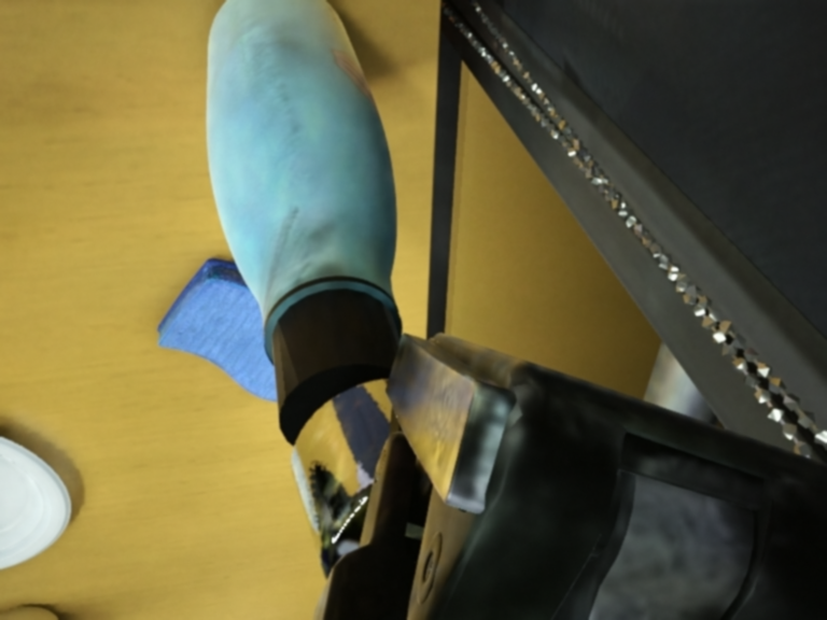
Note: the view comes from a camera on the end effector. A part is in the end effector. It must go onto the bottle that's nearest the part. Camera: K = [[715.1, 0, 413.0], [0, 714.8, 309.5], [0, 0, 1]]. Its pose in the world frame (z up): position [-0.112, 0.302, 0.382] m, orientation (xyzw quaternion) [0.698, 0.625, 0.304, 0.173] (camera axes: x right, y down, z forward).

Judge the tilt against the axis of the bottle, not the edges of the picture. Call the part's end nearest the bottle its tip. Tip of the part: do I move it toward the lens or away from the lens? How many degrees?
Toward the lens, 8.2°

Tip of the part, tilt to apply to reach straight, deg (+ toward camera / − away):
8.2°

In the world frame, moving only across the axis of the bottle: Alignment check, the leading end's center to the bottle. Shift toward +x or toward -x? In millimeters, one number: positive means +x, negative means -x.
1

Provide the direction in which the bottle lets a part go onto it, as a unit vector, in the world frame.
[0.00, 0.00, -1.00]

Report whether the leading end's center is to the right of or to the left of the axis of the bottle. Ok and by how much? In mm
4 mm right

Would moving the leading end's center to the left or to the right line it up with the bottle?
left

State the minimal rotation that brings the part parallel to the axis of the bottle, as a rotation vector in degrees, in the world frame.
[9, 9, 0]

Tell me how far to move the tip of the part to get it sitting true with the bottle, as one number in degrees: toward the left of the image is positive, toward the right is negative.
-9.1°

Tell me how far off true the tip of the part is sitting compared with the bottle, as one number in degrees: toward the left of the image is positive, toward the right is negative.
9.1°

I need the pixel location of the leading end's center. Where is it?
[375, 449]

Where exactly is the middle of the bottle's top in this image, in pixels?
[349, 415]

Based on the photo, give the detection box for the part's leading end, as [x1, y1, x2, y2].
[291, 377, 453, 514]

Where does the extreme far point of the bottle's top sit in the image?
[358, 458]

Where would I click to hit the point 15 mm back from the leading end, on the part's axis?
[396, 494]

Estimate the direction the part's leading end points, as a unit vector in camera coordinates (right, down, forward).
[-0.35, -0.47, 0.81]

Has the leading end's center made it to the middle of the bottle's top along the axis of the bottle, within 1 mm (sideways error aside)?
no

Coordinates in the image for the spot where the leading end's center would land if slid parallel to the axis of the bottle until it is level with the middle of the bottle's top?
[366, 409]
